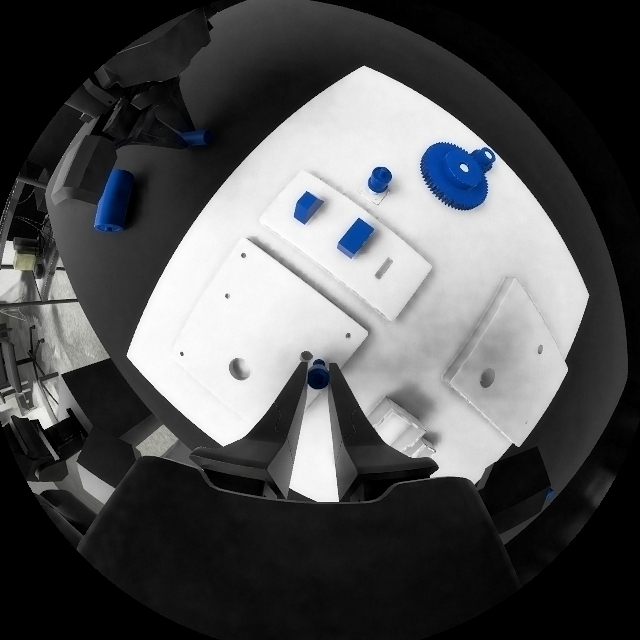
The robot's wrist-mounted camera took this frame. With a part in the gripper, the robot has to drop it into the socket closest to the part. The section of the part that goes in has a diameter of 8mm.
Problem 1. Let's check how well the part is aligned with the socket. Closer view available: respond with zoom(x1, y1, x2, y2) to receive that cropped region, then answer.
zoom(270, 310, 370, 410)
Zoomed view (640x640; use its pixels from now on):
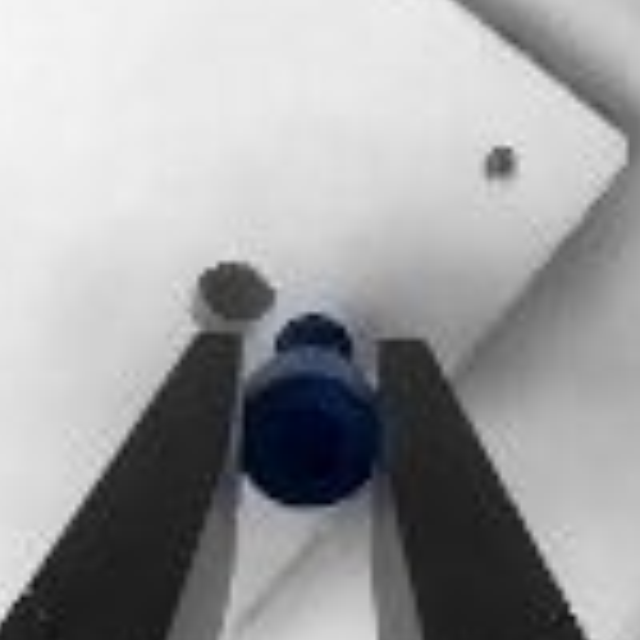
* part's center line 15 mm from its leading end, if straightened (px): (309, 396)

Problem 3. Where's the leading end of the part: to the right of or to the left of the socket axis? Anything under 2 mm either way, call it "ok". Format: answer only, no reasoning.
right

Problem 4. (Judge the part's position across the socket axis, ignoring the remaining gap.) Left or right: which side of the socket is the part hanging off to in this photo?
right
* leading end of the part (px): (313, 349)
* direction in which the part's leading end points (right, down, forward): [0.01, -0.10, 1.00]
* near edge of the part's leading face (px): (321, 312)
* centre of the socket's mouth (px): (233, 304)
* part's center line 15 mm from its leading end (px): (310, 395)
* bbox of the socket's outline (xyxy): [191, 264, 274, 344]

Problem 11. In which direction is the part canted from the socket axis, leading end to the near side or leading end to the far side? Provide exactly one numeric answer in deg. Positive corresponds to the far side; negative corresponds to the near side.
0

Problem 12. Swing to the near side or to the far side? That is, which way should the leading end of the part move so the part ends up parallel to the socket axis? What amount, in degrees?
0°
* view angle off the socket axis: 16°

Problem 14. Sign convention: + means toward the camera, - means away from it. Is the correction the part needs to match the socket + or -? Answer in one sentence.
The correction is +.
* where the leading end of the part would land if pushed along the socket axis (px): (314, 337)
